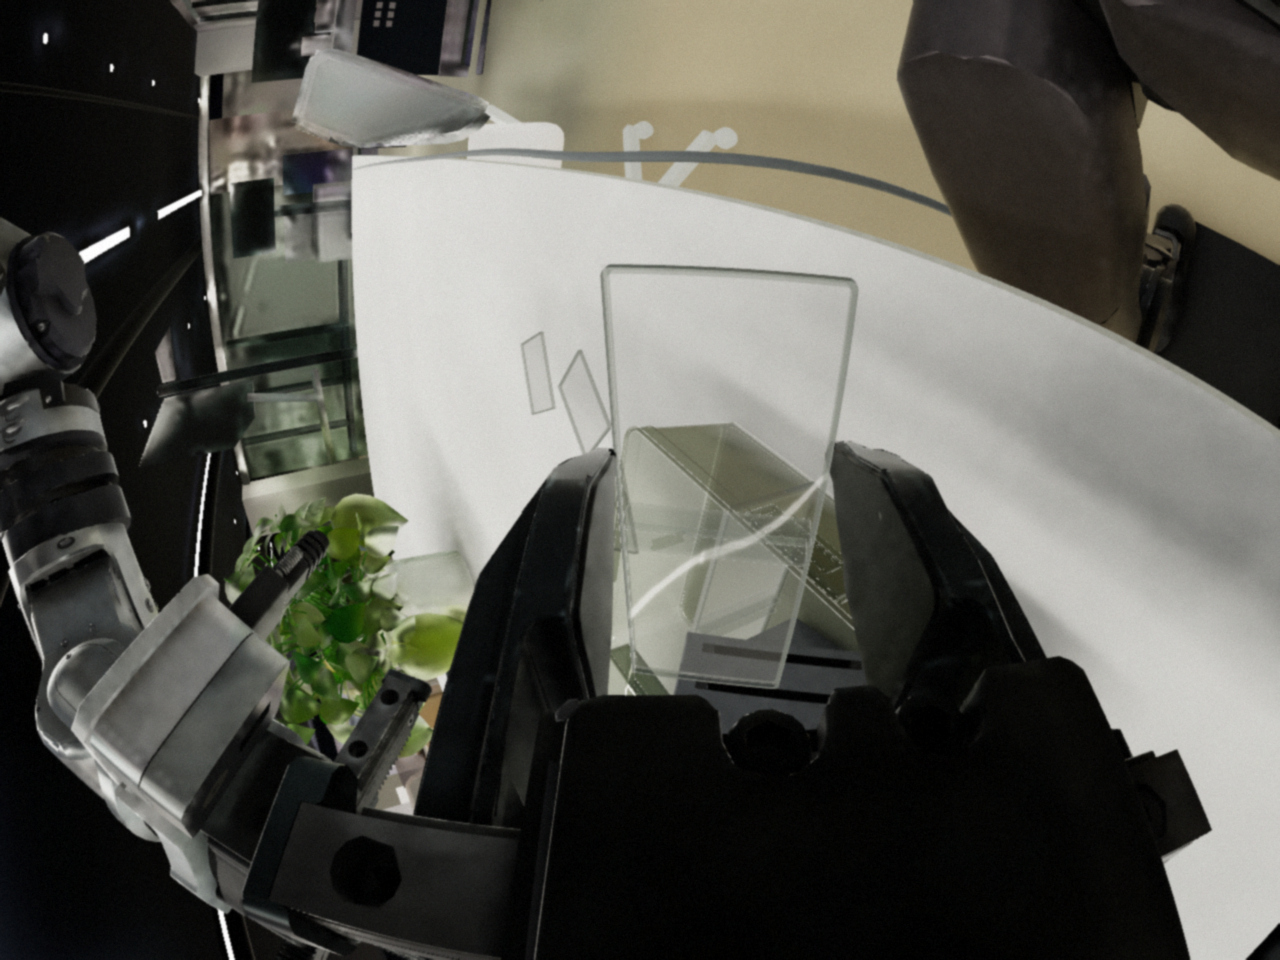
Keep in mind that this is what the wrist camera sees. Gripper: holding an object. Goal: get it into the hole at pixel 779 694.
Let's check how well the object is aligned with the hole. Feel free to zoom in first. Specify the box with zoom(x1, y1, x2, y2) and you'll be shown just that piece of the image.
zoom(440, 190, 1090, 840)
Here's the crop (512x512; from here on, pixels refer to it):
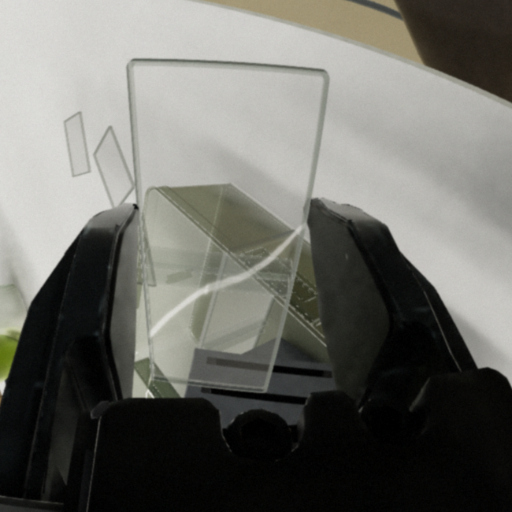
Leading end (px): (208, 385)
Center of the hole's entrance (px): (267, 397)
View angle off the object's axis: 32°
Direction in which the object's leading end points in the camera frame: [0.04, 0.79, 0.61]
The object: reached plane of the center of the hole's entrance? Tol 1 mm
No
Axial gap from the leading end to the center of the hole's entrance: 5 mm
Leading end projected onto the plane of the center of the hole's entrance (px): (207, 392)
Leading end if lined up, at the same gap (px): (269, 390)
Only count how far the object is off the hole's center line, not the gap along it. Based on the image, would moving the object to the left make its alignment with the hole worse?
Yes
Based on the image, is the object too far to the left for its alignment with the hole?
Yes
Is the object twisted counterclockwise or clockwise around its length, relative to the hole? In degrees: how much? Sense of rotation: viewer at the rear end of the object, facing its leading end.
2° counterclockwise
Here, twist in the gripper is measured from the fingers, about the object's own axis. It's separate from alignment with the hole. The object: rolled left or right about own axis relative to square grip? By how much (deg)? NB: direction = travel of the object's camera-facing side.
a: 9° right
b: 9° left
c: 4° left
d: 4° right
b
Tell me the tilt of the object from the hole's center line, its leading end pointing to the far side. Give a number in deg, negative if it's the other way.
-1
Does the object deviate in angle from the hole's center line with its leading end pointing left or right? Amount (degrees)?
0°
